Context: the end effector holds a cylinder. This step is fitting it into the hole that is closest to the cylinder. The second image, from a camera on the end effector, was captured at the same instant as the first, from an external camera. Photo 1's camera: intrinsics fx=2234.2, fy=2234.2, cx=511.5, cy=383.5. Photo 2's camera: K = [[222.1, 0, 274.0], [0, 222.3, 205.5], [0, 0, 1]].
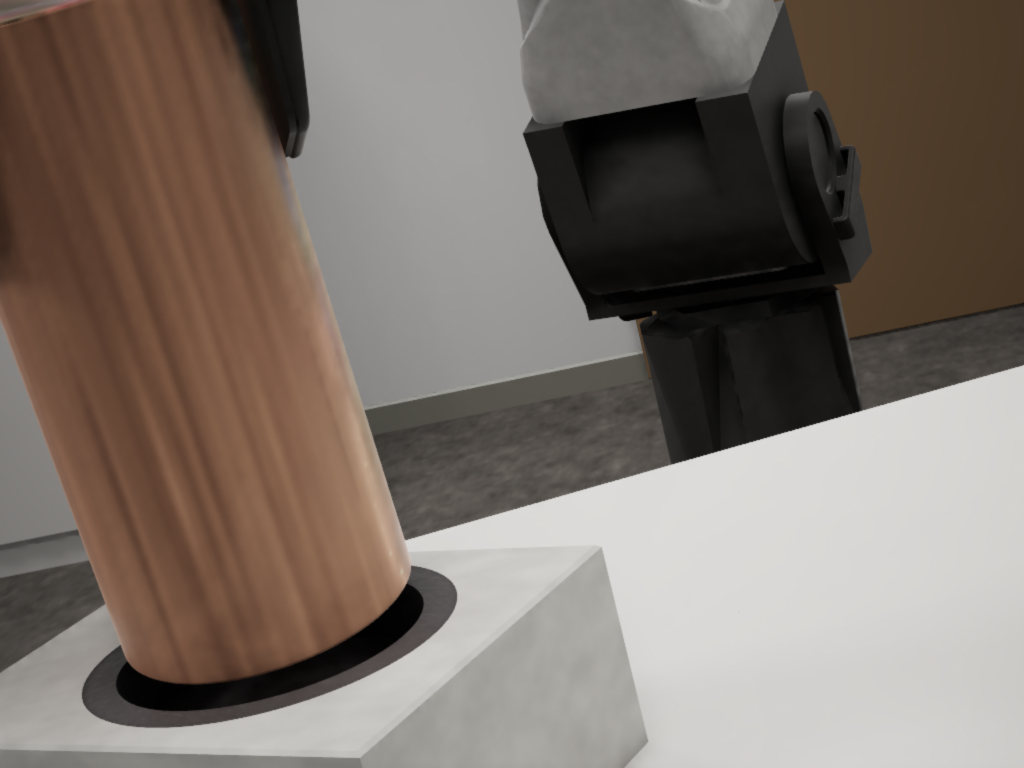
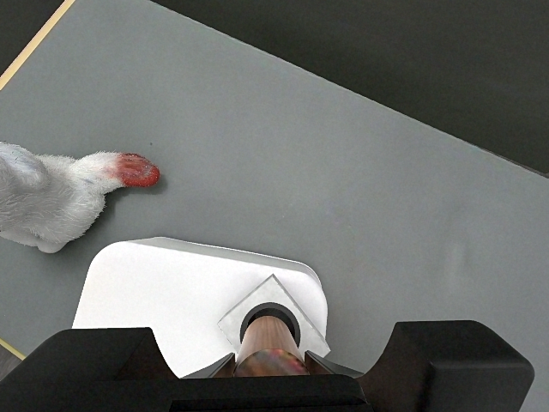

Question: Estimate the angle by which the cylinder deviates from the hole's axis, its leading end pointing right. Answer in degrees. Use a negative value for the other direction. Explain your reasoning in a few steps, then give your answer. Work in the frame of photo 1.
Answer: Leading end at [268, 604]
50 mm back along its center line: [162, 295]
If it were straight, that would be at [177, 281]
The difference has a component of 17.5 px left
At about 7.17 px/mm, that's 17.5 / 7.17 = 2.4 mm
Its rear end leans asin(2.4 / 50) = 3° that way, so its leading end points right
So: 3

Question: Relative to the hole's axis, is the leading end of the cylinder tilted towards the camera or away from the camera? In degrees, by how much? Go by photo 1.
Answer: away, 7°

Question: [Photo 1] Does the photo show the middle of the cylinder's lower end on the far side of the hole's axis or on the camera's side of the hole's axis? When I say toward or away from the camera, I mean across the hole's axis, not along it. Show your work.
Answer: Photo 1: leading end at [268, 604], hole at [270, 640]
Photo 2: leading end at [267, 342], hole at [270, 334]
Let g be the gap along the axis, d the offset away from photo 1's camera, and s the offset to the right in photo 1
s ≈ 1.1 mm
In photo 1 it looks 5.1 mm out along the axis: 0.95 g + 0.33 d = 5.1
In photo 2 it looks 6.5 mm out along the axis: 0.33 g + 0.94 d - 0.06 s = 6.5
Solving: g = 3.4 mm, d = 5.8 mm
So: far side
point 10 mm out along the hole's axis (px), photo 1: [252, 576]
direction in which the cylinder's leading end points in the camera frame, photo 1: [0.25, 0.90, 0.36]
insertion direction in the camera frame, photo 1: [0.23, 0.94, 0.25]
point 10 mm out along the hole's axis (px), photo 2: [269, 338]
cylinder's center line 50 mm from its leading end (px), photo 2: [269, 364]
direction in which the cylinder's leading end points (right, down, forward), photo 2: [-0.05, 0.29, 0.95]
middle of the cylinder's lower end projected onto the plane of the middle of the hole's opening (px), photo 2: [267, 341]
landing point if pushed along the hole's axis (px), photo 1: [274, 625]

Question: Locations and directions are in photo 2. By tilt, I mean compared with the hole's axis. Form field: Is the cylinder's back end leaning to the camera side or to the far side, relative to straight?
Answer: The back end leans 6° to the camera side.

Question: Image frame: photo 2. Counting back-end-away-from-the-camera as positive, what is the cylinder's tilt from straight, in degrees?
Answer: -6 degrees
